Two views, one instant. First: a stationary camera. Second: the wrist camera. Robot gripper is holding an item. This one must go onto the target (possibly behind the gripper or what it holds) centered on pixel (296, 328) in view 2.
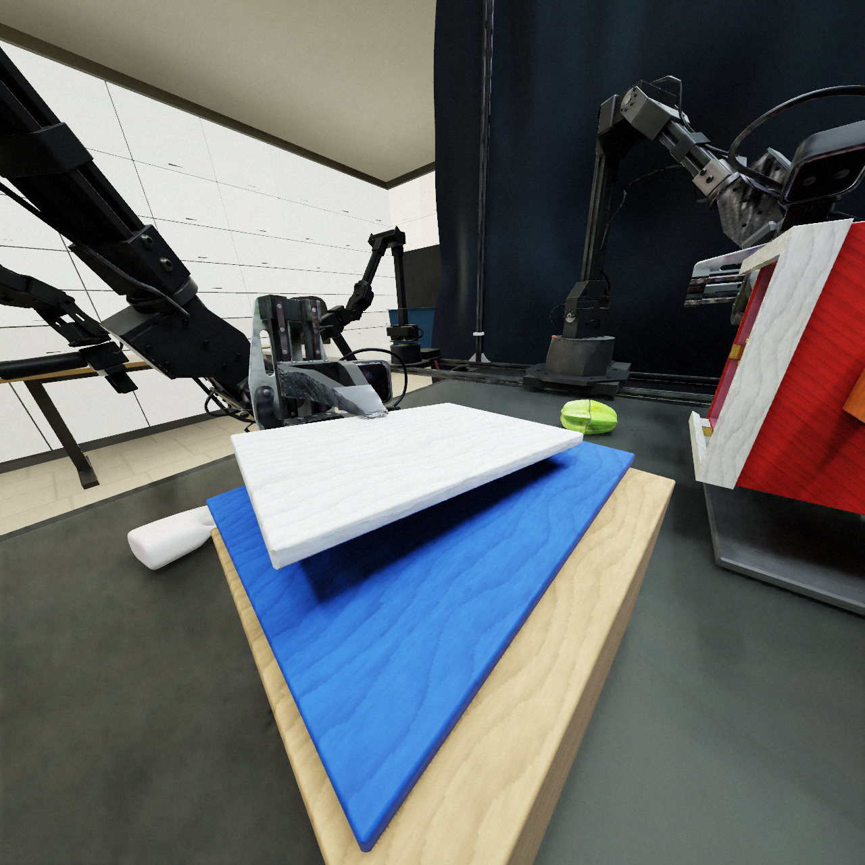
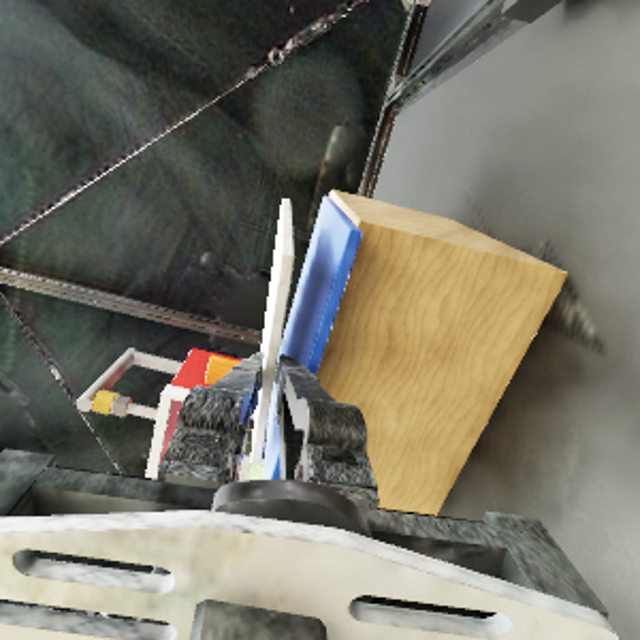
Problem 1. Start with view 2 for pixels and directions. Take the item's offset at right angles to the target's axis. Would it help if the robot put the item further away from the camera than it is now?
Yes
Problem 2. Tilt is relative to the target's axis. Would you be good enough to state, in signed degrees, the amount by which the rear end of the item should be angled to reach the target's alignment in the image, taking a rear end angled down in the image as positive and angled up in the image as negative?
-7°
